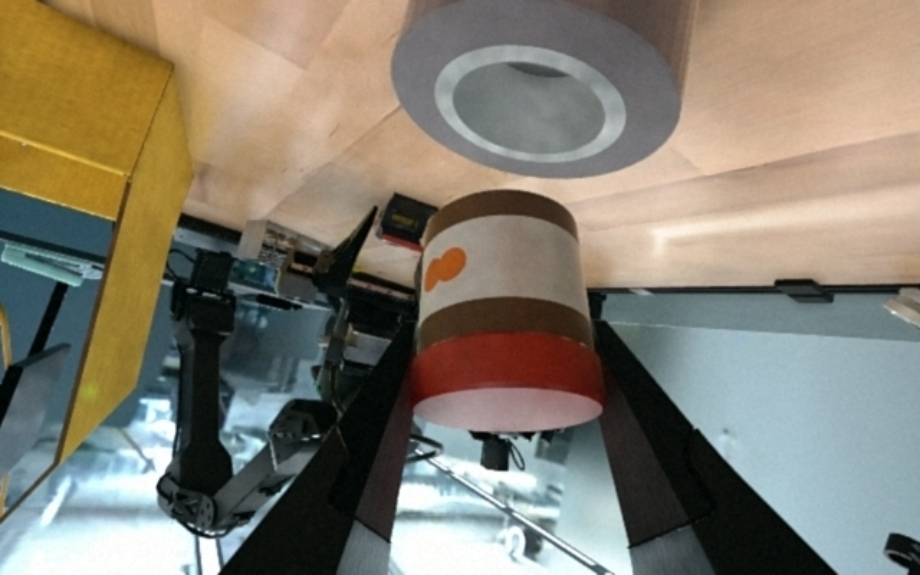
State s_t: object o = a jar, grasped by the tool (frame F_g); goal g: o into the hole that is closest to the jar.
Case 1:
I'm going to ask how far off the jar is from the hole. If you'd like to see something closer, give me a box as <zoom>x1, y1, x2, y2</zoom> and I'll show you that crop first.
<zoom>270, 0, 800, 530</zoom>
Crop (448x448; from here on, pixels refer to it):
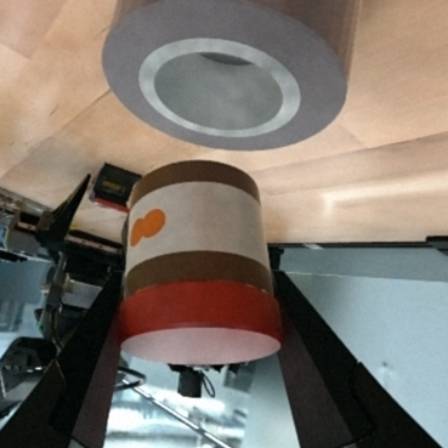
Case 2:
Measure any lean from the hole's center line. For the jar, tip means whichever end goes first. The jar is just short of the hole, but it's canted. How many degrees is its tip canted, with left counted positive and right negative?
+12°
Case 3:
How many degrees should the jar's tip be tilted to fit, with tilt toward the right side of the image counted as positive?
12°
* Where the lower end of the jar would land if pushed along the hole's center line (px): [217, 97]
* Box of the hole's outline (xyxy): [154, 52, 282, 130]
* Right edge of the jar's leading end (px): [254, 201]
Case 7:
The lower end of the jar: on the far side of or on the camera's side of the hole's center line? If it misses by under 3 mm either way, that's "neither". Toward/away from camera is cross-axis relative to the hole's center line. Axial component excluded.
neither
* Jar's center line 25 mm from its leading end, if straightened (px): [177, 267]
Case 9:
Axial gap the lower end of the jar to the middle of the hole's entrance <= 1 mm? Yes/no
No
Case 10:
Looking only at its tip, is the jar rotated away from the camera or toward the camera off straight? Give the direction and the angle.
Away from the camera, 19°
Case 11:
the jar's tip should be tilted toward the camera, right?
yes
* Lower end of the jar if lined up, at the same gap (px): [193, 198]
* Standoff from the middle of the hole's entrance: 39.3 mm
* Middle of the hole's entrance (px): [216, 97]
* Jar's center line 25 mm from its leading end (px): [196, 262]
